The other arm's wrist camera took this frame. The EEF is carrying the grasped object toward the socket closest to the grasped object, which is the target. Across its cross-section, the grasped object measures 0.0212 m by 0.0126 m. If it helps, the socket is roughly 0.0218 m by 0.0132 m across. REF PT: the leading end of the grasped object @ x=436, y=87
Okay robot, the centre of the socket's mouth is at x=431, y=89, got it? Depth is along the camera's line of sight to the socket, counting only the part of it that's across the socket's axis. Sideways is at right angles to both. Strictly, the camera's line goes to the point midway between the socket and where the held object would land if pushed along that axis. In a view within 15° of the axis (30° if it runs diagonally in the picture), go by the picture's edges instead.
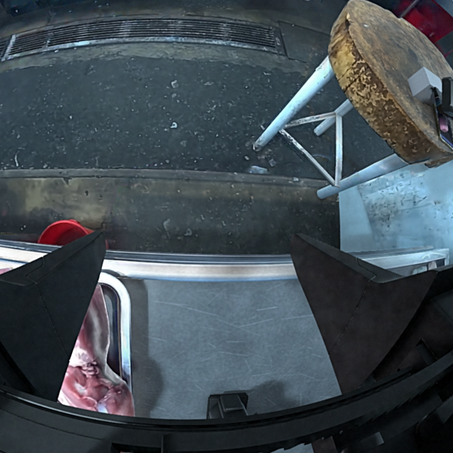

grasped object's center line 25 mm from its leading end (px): x=438, y=98

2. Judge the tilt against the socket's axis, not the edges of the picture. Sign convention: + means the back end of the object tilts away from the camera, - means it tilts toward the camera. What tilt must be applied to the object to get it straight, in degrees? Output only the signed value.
-4.0
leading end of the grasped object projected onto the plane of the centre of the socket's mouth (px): x=435, y=87

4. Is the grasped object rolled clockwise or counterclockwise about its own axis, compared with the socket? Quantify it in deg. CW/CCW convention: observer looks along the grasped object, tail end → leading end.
Unclear from this view: somewhere between 18.0° clockwise and 25.0° counterclockwise. I'd look again from closer, or from another side.

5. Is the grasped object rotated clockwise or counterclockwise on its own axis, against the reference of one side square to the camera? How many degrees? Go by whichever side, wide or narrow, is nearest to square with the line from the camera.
Hard to tell from this view: somewhere between 25.0° counterclockwise and 68.0° counterclockwise. I'd look again from closer, or from another side.
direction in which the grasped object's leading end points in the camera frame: [0.12, -0.99, 0.04]

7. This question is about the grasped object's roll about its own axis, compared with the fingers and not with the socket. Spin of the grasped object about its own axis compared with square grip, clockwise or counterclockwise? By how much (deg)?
Hard to tell from this view: somewhere between 36.0° clockwise and 7.0° counterclockwise. A closer look or another angle would help.

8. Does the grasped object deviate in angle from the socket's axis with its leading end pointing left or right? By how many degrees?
6.1° right

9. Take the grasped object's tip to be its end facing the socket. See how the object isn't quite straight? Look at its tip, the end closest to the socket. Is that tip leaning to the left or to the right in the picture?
Right
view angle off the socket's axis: 57.1°

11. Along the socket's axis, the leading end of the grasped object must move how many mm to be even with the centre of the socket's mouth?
Hard to tell from this far: about 0 to 16 mm. A closer look would settle it.

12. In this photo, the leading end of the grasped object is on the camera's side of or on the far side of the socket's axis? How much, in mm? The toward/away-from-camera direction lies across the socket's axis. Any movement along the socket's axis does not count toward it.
Can't tell exactly from this view: somewhere between 8.0 mm to the camera's side and 9.0 mm to the far side. A closer look or another angle would help.
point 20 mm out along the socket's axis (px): x=434, y=97
